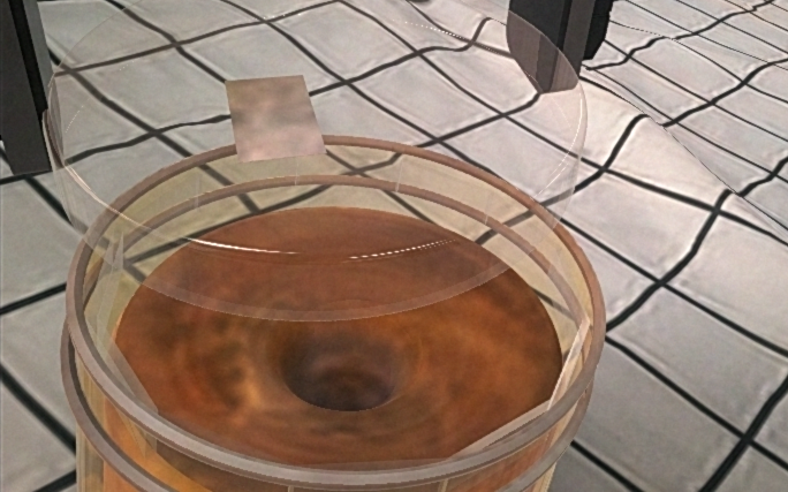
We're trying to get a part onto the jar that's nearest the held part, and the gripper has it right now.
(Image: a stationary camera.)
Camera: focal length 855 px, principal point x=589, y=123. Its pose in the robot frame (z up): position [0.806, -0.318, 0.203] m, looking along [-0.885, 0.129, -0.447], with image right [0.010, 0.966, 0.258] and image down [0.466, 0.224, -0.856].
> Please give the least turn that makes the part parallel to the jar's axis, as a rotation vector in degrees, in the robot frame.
[-5, -8, 0]

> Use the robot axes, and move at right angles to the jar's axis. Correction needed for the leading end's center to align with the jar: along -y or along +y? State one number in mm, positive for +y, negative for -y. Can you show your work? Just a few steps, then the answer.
Move right ≈ 7.4 mm, along [-0.14, 0.99, 0.00]
Move farther from the camera ≈ -20.5 mm, along [-0.99, -0.14, 0.00]
y: 7.4 × 0.99 + -20.5 × -0.14 = 10.2 mm
So: 10.2

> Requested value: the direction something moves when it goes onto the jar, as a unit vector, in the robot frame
[0.00, 0.00, -1.00]

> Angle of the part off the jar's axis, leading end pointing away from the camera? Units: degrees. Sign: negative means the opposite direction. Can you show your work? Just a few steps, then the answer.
If it were straight, the part would be seen about 59° from end-on
It's seen about 53° from end-on
Its back end leans 59 - 53 = 6° closer to the camera, so its leading end points farther from the camera
So: 6

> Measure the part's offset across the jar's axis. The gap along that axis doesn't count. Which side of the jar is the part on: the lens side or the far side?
the far side

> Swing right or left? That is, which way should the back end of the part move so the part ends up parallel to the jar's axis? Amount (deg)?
Right, 6°

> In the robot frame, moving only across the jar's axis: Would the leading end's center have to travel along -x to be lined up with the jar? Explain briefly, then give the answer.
Move right ≈ 7.4 mm, along [-0.14, 0.99, 0.00]
Move farther from the camera ≈ -20.5 mm, along [-0.99, -0.14, 0.00]
x: 7.4 × -0.14 + -20.5 × -0.99 = 19.3 mm
So: No

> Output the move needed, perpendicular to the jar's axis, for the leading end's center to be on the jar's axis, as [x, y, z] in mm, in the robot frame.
[19.3, 10.3, 0.0]

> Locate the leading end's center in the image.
x=338, y=134

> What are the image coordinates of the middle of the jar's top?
x=362, y=265

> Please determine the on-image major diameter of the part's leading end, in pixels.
520 px

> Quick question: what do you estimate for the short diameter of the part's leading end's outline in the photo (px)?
308 px

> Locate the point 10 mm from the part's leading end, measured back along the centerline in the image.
x=338, y=87

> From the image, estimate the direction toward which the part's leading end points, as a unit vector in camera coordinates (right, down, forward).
[-0.17, 0.80, 0.57]

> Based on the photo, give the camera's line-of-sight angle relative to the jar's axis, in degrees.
51°

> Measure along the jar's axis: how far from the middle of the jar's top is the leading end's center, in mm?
11.8 mm

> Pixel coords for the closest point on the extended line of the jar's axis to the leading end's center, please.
x=373, y=207

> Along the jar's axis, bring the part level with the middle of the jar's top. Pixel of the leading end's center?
x=330, y=189
